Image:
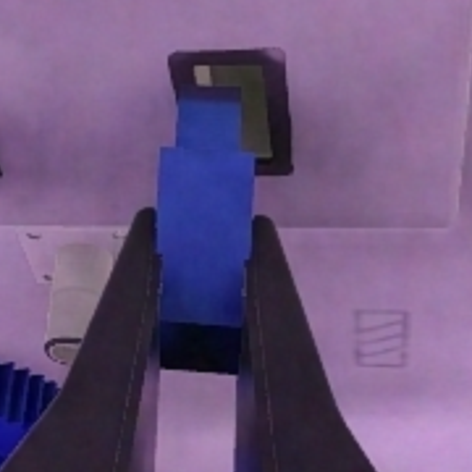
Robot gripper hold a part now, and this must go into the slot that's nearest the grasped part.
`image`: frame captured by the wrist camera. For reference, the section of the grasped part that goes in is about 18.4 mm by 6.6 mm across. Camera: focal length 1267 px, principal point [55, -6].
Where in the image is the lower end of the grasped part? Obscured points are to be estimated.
[208, 138]

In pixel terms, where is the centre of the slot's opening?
[234, 117]

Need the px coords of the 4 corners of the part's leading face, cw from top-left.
[179, 83], [241, 87], [234, 187], [178, 184]

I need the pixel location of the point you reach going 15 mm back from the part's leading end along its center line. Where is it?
[202, 252]

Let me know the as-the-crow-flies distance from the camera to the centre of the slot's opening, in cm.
14.4 cm

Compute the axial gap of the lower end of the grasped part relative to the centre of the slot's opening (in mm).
2 mm

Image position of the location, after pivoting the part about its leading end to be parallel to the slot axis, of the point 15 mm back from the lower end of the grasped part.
[202, 257]

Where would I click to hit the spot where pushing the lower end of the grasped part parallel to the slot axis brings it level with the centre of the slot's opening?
[208, 126]

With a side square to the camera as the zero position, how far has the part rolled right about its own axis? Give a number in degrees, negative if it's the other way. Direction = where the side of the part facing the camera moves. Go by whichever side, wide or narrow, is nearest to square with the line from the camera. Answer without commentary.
0

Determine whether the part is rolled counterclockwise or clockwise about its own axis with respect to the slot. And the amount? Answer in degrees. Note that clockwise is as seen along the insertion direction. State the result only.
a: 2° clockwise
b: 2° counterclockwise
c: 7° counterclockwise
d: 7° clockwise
d

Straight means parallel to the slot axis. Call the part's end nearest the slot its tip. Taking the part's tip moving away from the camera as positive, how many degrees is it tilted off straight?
4°

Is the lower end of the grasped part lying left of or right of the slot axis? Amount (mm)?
left, 3 mm

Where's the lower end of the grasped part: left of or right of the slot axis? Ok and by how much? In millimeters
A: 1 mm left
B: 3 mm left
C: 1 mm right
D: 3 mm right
B

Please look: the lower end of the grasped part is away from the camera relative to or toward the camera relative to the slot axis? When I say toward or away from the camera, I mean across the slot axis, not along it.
away

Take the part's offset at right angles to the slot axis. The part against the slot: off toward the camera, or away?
away
